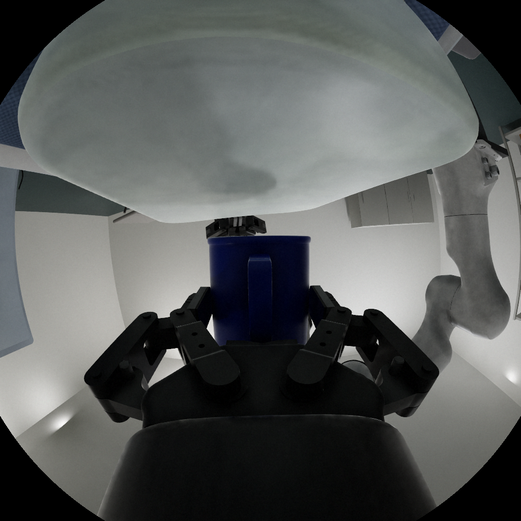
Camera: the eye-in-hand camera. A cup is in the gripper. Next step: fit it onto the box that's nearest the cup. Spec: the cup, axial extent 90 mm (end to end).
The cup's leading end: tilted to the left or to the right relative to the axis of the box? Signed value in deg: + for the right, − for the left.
5
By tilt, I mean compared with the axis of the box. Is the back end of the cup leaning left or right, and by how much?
Left, 5°
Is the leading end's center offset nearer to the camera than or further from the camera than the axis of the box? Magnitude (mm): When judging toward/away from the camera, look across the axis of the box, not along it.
Hard to tell from this view: probably between 0.0 mm and 13.0 mm further. A closer look or another angle would help.
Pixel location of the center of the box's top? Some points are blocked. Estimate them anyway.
[256, 194]
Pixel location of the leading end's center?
[259, 236]
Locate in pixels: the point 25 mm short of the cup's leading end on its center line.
[259, 271]
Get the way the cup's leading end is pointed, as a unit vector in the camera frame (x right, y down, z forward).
[-0.01, -1.00, -0.10]
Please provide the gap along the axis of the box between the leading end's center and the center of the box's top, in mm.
29.3
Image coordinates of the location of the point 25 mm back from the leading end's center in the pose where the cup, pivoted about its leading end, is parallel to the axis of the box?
[262, 271]
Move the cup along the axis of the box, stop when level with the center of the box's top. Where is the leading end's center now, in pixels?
[254, 196]
